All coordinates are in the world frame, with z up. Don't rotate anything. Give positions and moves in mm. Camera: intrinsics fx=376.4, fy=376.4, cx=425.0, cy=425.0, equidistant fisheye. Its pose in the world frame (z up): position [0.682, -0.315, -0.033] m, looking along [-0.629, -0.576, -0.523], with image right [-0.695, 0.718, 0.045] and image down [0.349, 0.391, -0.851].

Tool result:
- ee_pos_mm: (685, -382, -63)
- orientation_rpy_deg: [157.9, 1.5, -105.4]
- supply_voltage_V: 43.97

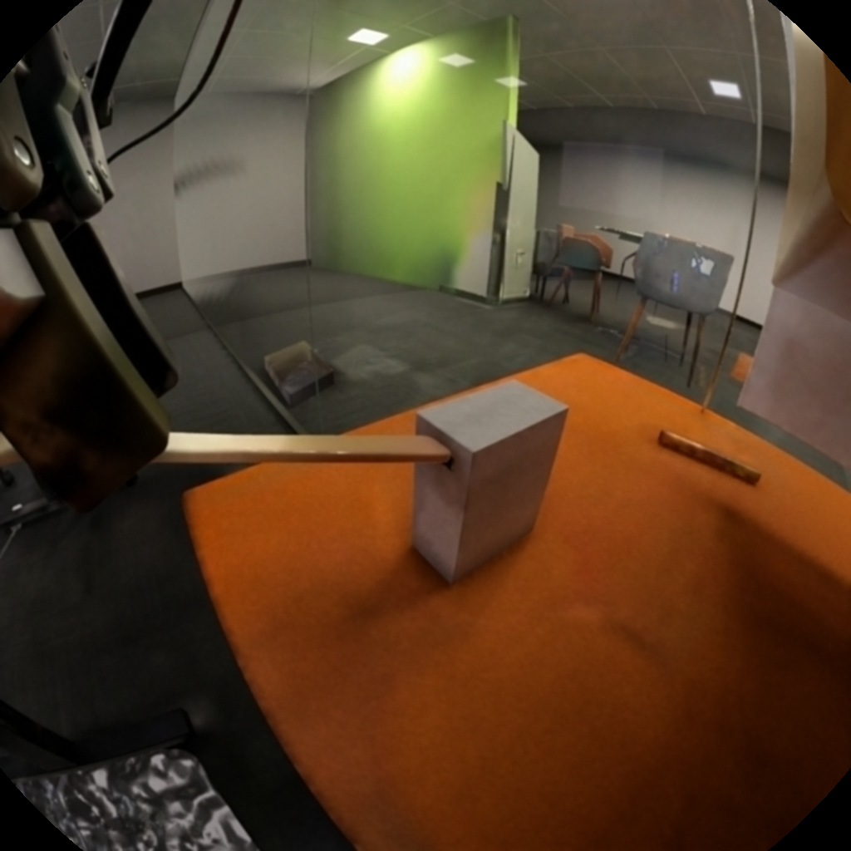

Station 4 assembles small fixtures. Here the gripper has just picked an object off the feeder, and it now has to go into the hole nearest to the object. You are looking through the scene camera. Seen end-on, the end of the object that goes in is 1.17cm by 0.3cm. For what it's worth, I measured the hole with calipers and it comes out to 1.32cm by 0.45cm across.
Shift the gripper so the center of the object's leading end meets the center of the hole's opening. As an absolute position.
(683, -385, -68)
